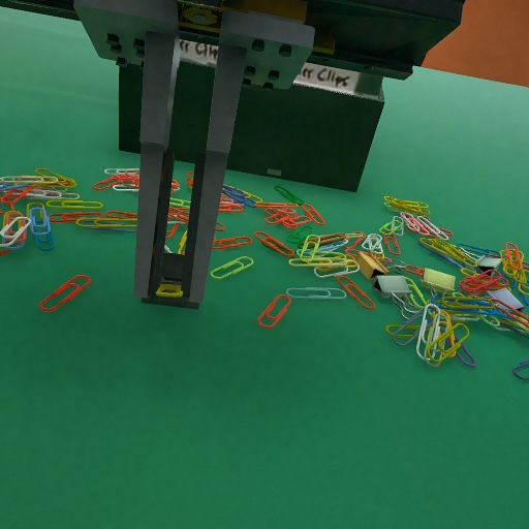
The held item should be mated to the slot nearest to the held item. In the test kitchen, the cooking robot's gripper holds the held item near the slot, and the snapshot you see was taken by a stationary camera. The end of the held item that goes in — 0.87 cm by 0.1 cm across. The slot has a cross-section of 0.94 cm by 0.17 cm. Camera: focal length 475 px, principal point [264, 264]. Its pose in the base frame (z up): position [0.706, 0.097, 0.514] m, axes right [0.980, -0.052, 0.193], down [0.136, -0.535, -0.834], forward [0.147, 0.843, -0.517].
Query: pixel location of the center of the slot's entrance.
[174, 280]

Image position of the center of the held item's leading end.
[172, 286]

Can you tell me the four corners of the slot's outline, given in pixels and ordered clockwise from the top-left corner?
[162, 276], [188, 279], [187, 284], [161, 281]

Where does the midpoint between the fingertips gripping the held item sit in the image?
[169, 294]

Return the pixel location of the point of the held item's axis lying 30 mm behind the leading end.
[167, 294]

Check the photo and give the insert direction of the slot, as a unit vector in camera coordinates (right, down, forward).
[-0.15, -0.01, 0.99]

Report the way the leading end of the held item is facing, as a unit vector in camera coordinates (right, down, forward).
[-0.14, -0.03, 0.99]

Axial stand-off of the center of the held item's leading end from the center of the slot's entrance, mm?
Unclear when looking along the axis: about 0 to 13 mm. A look from the side would help.

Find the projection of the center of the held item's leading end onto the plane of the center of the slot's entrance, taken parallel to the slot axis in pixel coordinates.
[172, 285]

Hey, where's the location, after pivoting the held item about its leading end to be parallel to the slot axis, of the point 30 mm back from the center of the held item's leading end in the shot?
[167, 292]

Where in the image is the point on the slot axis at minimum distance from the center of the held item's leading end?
[174, 280]

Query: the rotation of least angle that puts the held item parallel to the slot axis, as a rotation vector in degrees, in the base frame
[-1, 0, 0]

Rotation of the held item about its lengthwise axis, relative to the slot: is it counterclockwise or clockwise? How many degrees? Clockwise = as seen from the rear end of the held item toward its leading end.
Counterclockwise, 3 degrees

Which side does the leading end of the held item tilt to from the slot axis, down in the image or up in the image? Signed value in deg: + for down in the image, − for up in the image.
-1

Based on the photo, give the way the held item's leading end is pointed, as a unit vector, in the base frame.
[0.00, 0.86, -0.51]

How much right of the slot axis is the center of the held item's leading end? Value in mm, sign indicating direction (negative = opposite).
-0.8

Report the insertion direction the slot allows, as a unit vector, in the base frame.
[0.00, 0.85, -0.53]

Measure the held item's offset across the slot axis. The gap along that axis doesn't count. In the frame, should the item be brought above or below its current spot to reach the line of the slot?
Above

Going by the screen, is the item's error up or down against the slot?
The error is down on the screen.

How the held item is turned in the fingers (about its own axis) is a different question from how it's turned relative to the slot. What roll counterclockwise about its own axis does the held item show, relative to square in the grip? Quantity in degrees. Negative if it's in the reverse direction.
+2
